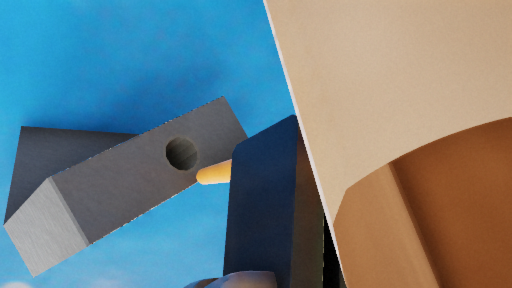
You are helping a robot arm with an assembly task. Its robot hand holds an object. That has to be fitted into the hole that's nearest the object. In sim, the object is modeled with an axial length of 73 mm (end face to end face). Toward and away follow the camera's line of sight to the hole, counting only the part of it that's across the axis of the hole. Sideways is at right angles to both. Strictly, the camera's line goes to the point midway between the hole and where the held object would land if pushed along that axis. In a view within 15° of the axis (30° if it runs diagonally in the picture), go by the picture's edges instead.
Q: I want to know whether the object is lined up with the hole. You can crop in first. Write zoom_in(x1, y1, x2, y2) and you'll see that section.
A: zoom_in(140, 130, 270, 260)
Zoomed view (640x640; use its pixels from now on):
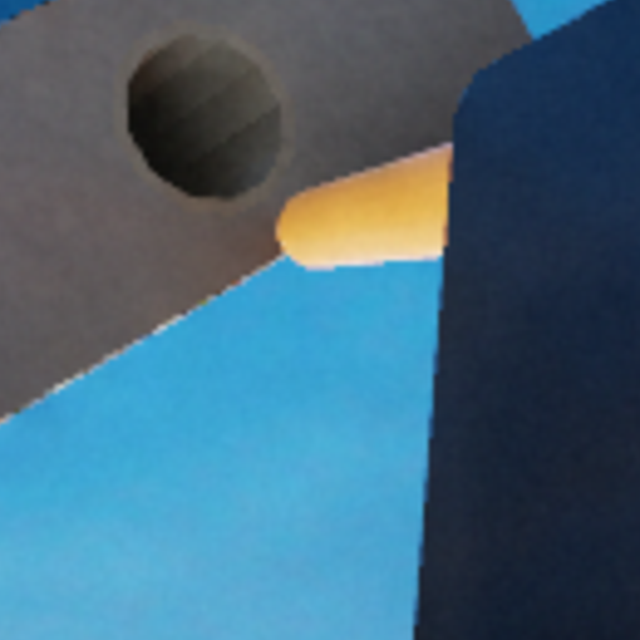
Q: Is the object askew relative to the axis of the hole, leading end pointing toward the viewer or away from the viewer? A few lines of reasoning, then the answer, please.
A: Leading end at (305, 230)
10 mm back along its center line: (406, 209)
If it were straight, that would be at (402, 174)
The difference has a component of 14.4 px toward the viewer
At about 17.02 px/mm, that's 14.4 / 17.02 = 0.8 mm
Its tail end leans asin(0.8 / 10) = 5° that way, so its leading end points away from the viewer
Answer: away
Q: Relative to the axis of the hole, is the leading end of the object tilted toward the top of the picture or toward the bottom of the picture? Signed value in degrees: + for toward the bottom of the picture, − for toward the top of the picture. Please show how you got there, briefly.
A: Leading end at (305, 230)
10 mm back along its center line: (406, 209)
If it were straight, that would be at (402, 174)
The difference has a component of 31.4 px toward the bottom of the picture
At about 20.66 px/mm, that's 31.4 / 20.66 = 1.5 mm
Its tail end leans asin(1.5 / 10) = 9° that way, so its leading end points toward the top of the picture
Answer: -9
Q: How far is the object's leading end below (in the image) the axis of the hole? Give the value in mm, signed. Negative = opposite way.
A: 7.7
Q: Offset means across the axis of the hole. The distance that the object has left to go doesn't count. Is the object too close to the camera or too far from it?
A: Too far
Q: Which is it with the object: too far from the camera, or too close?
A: Too far from the camera, 0.8 mm.
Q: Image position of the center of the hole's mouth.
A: (205, 116)
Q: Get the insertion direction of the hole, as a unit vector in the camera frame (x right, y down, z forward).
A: [-0.55, 0.32, 0.77]
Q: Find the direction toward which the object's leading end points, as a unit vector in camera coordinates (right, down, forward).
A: [-0.56, 0.15, 0.81]
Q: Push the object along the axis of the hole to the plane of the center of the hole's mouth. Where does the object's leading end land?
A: (297, 235)
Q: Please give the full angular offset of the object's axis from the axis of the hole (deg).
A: 10
